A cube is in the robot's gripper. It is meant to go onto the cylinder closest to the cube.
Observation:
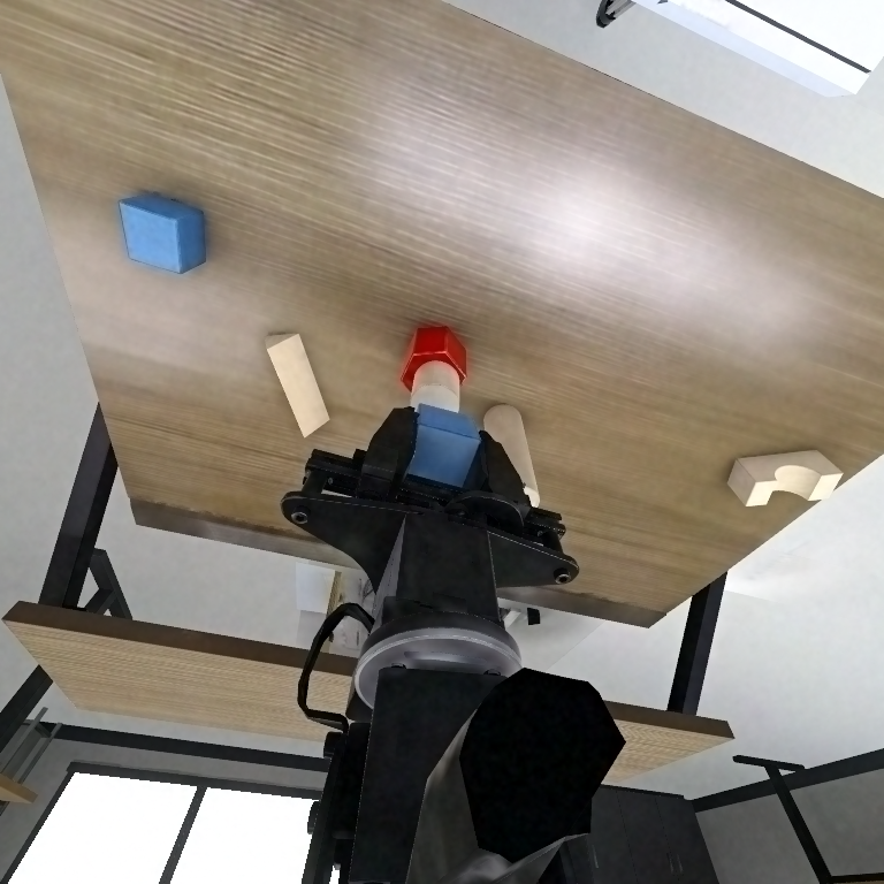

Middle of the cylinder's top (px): (434,406)
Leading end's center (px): (438,433)
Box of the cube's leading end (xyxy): [404, 401, 473, 463]
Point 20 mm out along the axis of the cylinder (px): (432,426)
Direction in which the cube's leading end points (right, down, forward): [-0.04, -0.41, 0.91]
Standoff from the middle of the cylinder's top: 3.29 cm
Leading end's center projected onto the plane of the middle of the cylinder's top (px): (441,399)
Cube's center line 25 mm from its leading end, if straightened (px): (436,466)
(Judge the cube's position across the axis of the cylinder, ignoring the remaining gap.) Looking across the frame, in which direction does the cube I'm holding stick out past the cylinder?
To the right.
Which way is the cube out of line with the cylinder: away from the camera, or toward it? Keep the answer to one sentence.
It is out of line toward the camera.
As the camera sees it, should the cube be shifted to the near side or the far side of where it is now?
the far side
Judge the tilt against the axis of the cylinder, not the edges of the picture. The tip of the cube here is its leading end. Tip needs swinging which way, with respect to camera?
Toward the camera.
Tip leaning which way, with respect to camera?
Away from the camera.
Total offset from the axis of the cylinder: 0.62 cm
